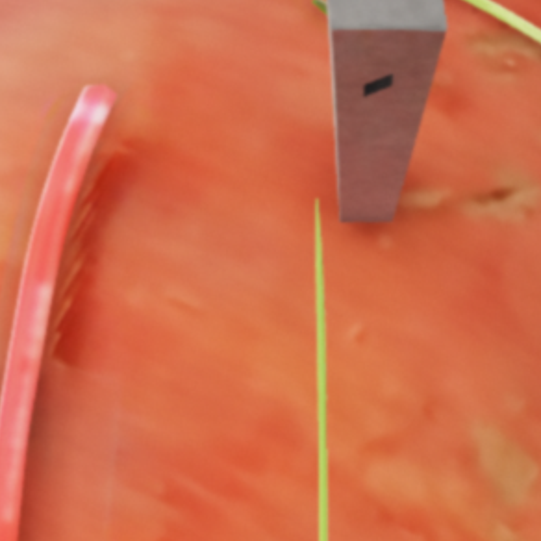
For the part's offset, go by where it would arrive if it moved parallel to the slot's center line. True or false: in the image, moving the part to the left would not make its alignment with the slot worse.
False
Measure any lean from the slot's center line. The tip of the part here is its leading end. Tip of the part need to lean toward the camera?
Yes
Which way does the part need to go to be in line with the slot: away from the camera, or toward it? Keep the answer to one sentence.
It needs to go away from the camera.
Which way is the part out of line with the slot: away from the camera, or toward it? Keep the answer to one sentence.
It is out of line toward the camera.
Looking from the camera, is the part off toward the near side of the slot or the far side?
Near side
